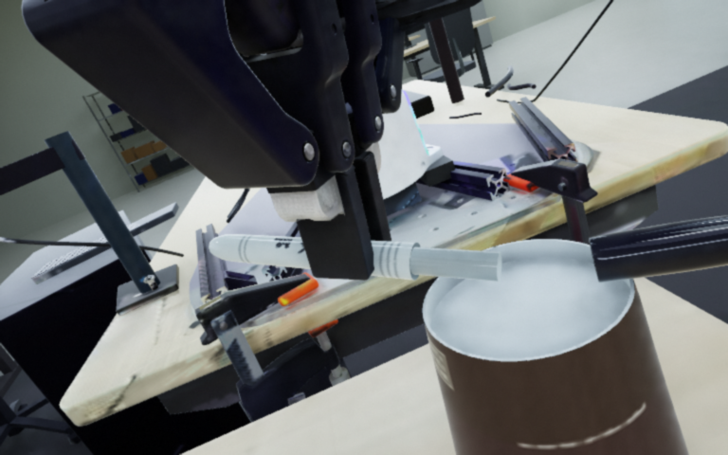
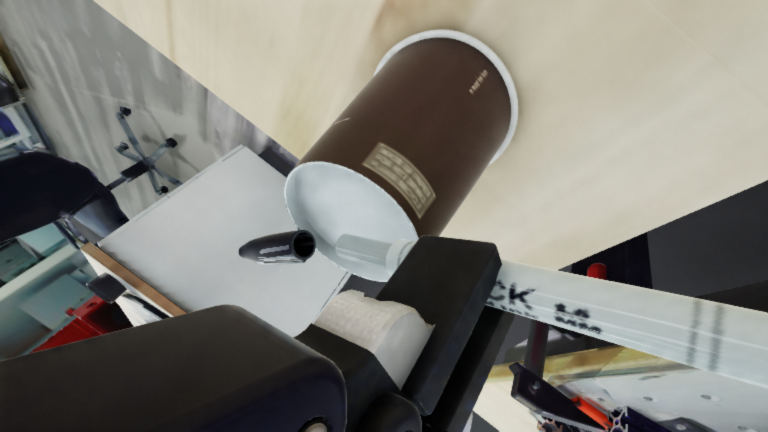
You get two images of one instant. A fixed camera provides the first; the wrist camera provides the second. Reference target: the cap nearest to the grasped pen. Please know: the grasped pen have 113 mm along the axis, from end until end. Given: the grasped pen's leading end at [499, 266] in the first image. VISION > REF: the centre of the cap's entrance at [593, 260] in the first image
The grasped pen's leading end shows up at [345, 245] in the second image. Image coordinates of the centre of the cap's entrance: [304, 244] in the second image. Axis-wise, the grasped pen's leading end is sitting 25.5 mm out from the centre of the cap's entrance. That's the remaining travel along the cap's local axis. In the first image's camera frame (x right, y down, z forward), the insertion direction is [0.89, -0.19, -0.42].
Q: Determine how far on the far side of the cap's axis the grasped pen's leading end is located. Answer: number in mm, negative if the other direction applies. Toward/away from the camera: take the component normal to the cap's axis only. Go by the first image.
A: 0.0
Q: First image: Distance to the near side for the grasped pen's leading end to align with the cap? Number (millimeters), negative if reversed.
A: 0.0
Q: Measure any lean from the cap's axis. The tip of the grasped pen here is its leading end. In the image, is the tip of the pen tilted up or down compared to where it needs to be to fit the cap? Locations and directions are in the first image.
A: down
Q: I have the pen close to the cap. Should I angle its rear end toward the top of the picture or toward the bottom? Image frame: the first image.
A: Bottom
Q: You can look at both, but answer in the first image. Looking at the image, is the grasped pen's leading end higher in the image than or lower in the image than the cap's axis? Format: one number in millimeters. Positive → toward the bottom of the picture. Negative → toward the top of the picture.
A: -2.2
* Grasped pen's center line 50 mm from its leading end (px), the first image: [351, 256]
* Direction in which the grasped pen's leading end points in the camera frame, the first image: [0.90, 0.04, -0.43]
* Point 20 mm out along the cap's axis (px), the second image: [336, 241]
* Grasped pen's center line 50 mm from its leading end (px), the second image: [466, 275]
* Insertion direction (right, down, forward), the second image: [-0.76, 0.13, 0.63]
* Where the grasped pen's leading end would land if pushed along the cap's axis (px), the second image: [303, 249]
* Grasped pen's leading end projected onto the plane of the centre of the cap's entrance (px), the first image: [591, 252]
